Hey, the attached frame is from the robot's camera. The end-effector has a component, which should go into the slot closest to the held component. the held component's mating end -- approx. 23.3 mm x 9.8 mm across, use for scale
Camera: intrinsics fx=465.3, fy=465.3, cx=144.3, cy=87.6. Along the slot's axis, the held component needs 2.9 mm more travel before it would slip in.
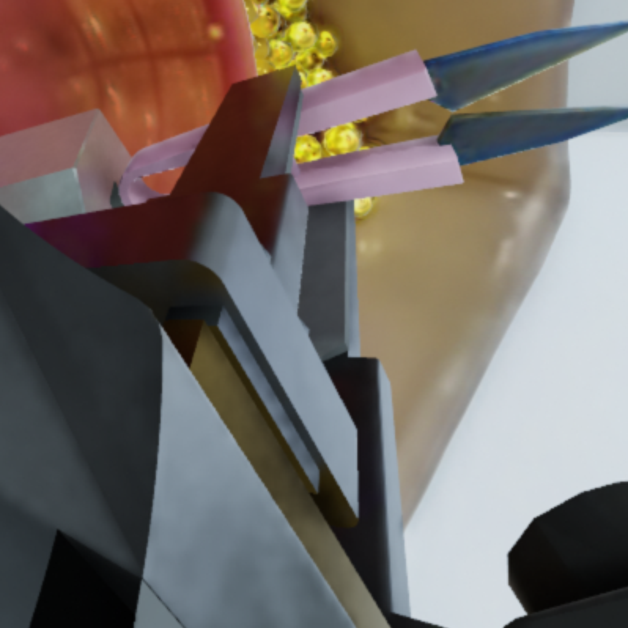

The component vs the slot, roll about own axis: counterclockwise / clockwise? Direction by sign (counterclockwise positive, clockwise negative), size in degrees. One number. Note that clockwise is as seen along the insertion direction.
1

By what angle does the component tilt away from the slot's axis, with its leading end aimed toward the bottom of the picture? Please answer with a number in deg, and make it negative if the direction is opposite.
-1

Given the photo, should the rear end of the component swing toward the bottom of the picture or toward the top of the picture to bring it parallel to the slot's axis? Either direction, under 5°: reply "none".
none

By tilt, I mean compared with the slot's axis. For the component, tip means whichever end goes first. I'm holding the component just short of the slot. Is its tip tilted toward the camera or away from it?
Away from the camera.

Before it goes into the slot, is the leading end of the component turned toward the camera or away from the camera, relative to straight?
away

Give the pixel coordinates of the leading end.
(127, 192)

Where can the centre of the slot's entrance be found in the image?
(126, 225)

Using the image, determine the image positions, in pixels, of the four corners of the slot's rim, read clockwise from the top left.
(114, 179), (142, 247), (139, 273), (109, 201)

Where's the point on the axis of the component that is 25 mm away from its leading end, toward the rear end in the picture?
(209, 172)

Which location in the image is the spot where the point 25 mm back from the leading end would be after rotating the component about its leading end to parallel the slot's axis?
(215, 170)

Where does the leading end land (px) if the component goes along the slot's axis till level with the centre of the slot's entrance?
(118, 195)
